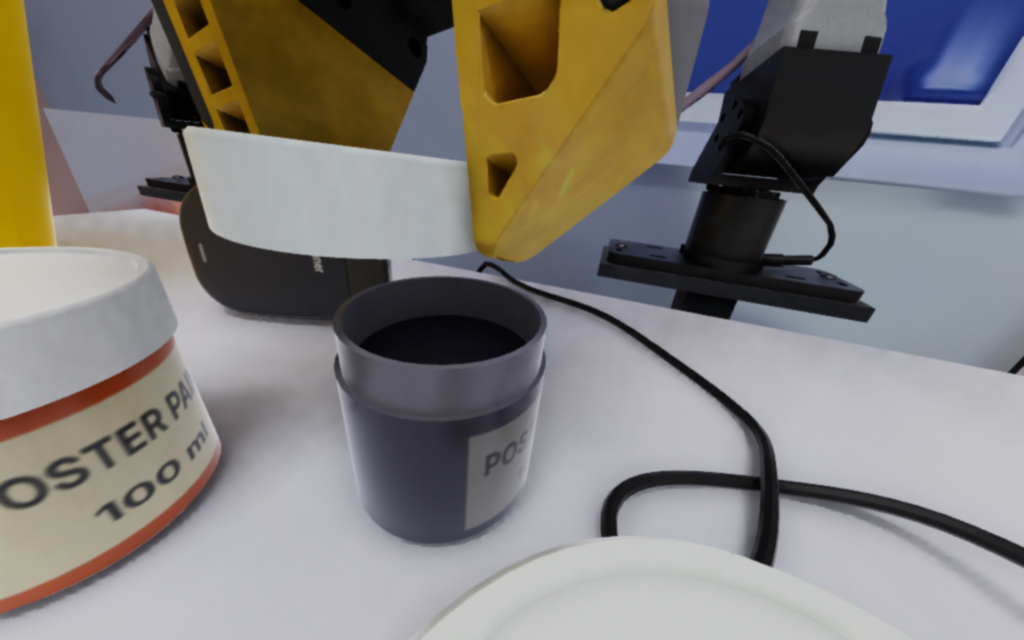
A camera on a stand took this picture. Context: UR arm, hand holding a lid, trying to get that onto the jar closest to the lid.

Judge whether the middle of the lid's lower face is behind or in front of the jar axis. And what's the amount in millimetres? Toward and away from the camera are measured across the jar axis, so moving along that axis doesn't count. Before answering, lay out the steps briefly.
Bottom at [376, 227], jar at [446, 309]
Gap along the axis ≈ 17.7 mm
Pushed straight on, it lands at [383, 300]
Its miss has a component of 11.3 px away from the viewer
Scale that way ≈ 1.71 px/mm
Offset = 11.3 / 1.71 = 6.6 mm
Answer: 6.6 mm behind
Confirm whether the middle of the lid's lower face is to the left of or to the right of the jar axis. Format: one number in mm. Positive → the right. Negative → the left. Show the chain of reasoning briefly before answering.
Bottom at [376, 227], jar at [446, 309]
Gap along the axis ≈ 17.7 mm
Pushed straight on, it lands at [383, 300]
Its miss has a component of 62.8 px to the left
Scale that way ≈ 4.3 px/mm
Offset = 62.8 / 4.3 = 14.6 mm
Answer: -14.6
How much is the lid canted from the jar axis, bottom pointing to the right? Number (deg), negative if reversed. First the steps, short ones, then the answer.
Bottom at [376, 227]
10 mm back along its center line: [372, 177]
If it were straight, that would be at [371, 177]
The difference has a component of 1.4 px to the right
At about 5.25 px/mm, that's 1.4 / 5.25 = 0.3 mm
Its top leans asin(0.3 / 10) = 2° that way, so its bottom points to the left
Answer: -2
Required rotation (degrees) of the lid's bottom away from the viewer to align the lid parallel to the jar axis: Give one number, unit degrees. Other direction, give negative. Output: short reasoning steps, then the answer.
Bottom at [376, 227]
10 mm back along its center line: [372, 177]
If it were straight, that would be at [371, 177]
The difference has a component of 0.1 px away from the viewer
At about 0.58 px/mm, that's 0.1 / 0.58 = 0.2 mm
Its top leans asin(0.2 / 10) = 1° that way, so its bottom points toward the viewer
Answer: 1
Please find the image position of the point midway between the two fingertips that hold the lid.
[394, 248]
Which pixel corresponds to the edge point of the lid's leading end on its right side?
[495, 234]
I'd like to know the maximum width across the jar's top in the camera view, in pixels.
213
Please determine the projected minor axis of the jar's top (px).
92
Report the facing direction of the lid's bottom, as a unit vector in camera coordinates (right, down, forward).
[-0.11, 0.90, 0.42]
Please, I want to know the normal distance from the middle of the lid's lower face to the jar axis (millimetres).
16.1
